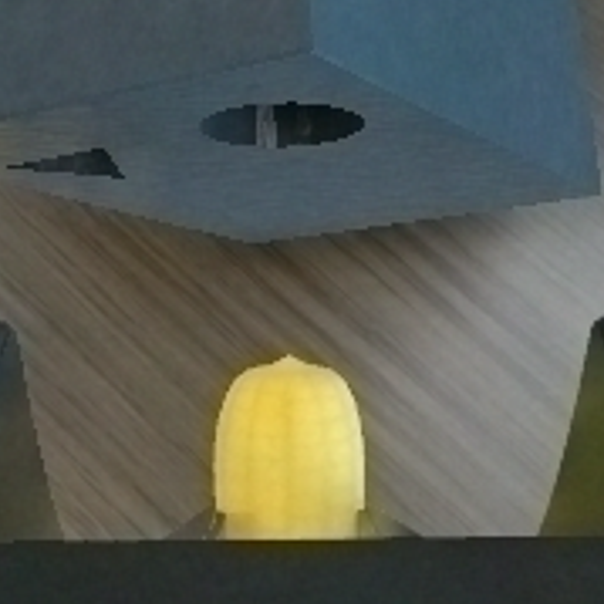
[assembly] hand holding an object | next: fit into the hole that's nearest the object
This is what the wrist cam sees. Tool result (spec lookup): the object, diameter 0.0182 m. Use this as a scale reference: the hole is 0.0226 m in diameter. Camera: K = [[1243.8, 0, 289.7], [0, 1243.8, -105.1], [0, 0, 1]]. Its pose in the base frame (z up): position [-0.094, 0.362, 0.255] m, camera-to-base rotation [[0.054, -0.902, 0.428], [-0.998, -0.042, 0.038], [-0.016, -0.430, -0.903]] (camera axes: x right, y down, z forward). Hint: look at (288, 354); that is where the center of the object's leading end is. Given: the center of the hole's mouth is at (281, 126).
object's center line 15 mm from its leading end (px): (289, 486)
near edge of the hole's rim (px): (281, 102)
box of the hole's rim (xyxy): [198, 102, 364, 147]
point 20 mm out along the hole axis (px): (285, 278)
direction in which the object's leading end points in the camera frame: [-0.01, -0.97, 0.23]
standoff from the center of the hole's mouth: 29 mm
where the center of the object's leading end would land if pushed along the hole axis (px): (282, 120)
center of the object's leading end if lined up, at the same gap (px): (287, 357)
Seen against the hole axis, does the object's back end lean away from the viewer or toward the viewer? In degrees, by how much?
12° away
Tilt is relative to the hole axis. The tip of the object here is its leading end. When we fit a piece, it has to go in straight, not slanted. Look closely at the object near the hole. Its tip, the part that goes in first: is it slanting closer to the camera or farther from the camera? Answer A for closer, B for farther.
A
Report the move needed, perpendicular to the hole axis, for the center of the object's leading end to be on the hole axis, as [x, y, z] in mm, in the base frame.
[0.0, 0.2, -2.8]
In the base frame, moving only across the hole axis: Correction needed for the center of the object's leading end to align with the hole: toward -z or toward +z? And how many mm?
3 mm -z
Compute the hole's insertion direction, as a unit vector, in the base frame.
[1.00, 0.08, 0.00]
